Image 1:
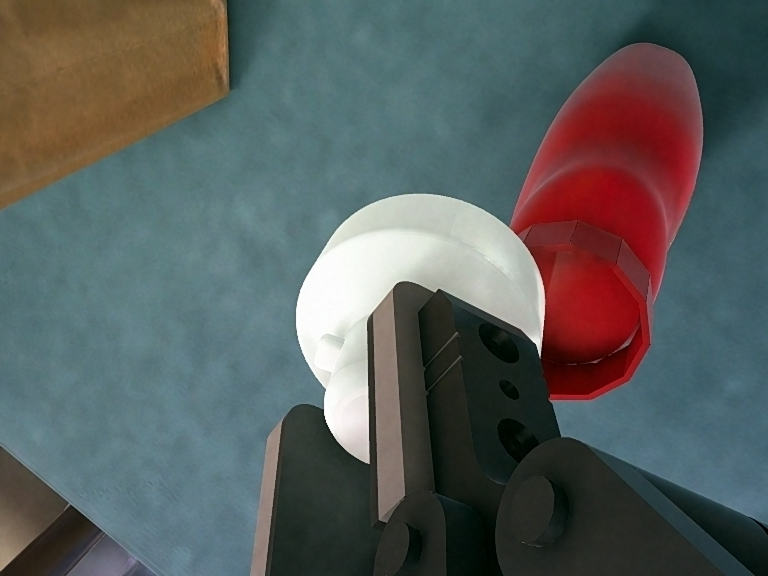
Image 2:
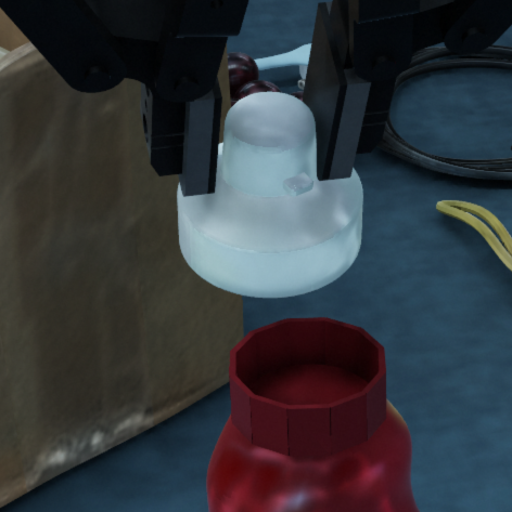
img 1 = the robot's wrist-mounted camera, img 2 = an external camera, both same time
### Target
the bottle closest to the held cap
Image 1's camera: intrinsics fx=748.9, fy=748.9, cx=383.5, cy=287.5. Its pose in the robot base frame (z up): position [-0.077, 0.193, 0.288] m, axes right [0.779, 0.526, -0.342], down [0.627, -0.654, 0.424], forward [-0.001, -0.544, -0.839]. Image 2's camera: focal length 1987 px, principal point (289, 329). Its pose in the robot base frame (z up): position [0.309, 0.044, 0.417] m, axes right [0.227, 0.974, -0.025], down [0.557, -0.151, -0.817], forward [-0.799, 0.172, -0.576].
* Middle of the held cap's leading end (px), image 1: (428, 297)
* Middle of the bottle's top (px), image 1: (556, 326)
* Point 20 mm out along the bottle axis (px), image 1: (540, 378)
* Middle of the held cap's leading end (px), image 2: (270, 238)
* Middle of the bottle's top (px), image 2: (307, 361)
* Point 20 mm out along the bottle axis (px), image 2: (305, 288)
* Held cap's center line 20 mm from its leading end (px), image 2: (270, 170)
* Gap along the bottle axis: 18 mm
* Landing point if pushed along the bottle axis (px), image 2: (272, 303)
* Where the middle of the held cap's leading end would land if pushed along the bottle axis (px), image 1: (454, 258)
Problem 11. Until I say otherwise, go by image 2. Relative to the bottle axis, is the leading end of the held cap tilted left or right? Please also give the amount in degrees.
2° left
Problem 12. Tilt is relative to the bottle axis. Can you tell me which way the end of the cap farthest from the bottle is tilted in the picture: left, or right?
Right
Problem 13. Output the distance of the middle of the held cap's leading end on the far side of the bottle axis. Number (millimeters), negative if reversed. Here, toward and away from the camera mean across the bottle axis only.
24
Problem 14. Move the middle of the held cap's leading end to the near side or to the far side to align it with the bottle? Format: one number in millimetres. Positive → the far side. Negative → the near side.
-24
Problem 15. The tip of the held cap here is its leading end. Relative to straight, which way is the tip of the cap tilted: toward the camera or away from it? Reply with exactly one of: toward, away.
away
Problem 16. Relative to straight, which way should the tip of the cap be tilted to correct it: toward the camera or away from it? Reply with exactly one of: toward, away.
toward
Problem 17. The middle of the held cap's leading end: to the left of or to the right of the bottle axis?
Left
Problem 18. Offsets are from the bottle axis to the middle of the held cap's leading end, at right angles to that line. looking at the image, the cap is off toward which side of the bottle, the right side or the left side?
the left side
